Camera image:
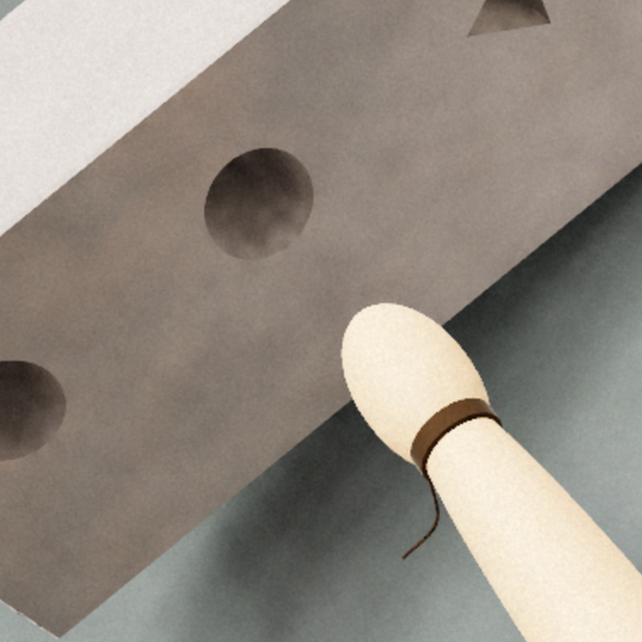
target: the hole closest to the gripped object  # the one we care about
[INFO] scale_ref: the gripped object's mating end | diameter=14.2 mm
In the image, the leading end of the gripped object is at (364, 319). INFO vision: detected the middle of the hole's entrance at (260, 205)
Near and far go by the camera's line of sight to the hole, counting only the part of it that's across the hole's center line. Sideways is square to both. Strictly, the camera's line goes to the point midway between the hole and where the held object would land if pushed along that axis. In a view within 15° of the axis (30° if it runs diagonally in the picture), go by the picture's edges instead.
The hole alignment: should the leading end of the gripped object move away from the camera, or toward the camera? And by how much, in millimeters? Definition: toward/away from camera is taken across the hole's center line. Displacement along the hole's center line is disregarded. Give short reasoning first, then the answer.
Leading end at (364, 319), hole at (260, 205)
Gap along the axis ≈ 27.9 mm
Pushed straight in, it lands at (253, 193)
Its miss has a component of 13.1 px toward the camera
Scale that way ≈ 6.71 px/mm
Offset = 13.1 / 6.71 = 2.0 mm
So: away, 2.0 mm
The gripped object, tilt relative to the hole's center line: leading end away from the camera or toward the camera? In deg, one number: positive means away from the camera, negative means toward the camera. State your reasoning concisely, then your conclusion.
If it were straight, the gripped object would be seen about 45° from end-on
It's seen about 54° from end-on
Its back end leans 54 - 45 = 9° away from the camera, so its leading end points toward the camera
So: -9
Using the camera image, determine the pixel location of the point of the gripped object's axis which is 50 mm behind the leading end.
(599, 629)
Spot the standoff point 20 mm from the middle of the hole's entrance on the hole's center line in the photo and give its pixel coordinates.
(337, 293)
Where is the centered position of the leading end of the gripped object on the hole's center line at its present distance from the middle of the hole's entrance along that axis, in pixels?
(369, 330)
